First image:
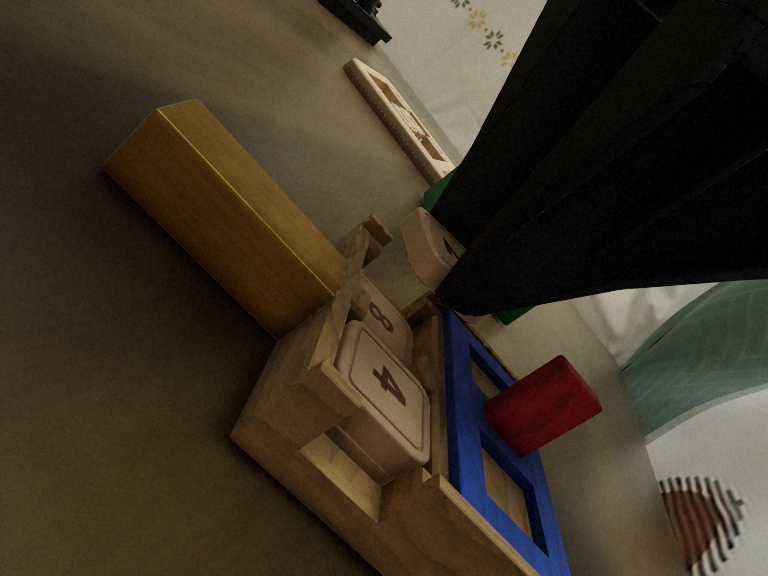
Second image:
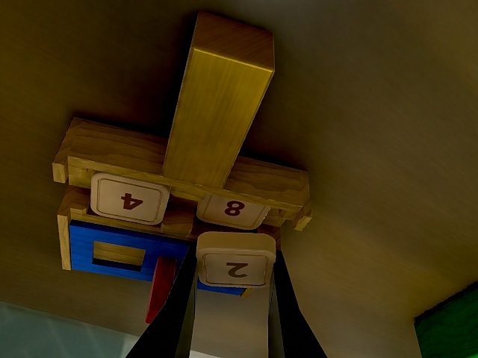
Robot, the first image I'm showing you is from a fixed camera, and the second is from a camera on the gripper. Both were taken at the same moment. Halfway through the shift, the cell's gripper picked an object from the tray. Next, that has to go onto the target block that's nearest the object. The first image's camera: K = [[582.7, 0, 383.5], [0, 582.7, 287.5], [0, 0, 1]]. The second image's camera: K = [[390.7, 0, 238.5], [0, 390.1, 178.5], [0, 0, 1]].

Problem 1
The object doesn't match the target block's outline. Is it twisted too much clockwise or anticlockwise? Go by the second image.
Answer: anticlockwise
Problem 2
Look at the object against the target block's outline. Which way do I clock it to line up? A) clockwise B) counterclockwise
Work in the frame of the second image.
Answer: A
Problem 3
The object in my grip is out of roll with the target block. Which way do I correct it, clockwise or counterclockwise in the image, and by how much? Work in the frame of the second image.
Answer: Clockwise, by 16°.
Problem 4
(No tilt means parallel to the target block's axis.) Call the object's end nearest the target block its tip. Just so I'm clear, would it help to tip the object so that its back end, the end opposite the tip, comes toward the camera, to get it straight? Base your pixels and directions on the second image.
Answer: No
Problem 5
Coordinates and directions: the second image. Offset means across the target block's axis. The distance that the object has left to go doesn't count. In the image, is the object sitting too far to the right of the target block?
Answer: Yes
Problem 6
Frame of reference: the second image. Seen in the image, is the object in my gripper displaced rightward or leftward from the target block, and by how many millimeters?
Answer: Rightward, 1.7 mm
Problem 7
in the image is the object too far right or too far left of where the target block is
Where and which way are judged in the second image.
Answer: too far right
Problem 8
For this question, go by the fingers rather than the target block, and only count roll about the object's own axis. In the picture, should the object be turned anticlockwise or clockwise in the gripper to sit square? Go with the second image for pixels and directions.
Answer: clockwise
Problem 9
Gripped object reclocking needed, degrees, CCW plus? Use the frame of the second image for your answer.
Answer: -2°
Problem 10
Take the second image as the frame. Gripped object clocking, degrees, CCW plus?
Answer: +2°
